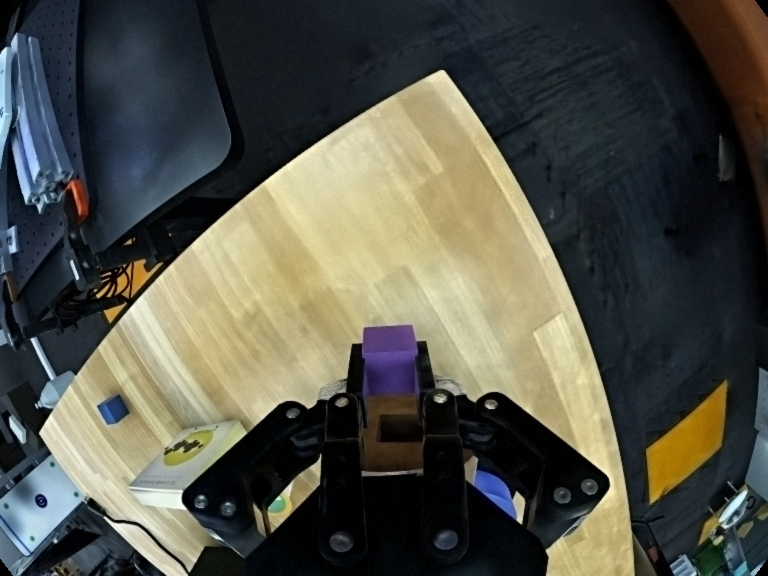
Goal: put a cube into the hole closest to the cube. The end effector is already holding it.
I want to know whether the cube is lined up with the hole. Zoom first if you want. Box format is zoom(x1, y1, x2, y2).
zoom(270, 330, 470, 530)
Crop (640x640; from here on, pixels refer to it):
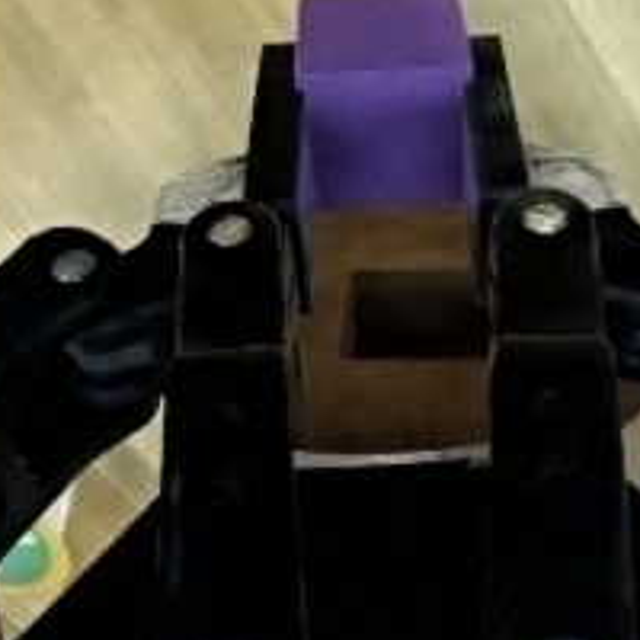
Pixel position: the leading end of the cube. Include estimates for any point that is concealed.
x=387, y=158
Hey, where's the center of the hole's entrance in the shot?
x=420, y=312
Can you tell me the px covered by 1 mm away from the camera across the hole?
3.2
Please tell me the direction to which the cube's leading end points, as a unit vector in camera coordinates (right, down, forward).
[0.05, 0.93, 0.37]
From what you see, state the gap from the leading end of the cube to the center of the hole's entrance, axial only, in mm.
35.3
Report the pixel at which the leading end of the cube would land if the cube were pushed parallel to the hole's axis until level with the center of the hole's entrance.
x=395, y=326
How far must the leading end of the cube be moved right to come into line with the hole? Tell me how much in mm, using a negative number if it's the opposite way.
4.6
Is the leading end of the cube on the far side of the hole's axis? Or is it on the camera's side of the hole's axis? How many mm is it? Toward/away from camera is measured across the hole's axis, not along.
4.1 mm to the camera's side
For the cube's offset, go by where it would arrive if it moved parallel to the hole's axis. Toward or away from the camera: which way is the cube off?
Toward the camera
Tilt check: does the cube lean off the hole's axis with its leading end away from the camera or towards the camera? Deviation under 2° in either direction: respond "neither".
away
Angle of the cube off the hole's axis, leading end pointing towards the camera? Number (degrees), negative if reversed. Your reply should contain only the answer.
-9
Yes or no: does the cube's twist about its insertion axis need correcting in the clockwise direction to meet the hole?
Yes
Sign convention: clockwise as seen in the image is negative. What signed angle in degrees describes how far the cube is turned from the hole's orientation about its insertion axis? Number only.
5
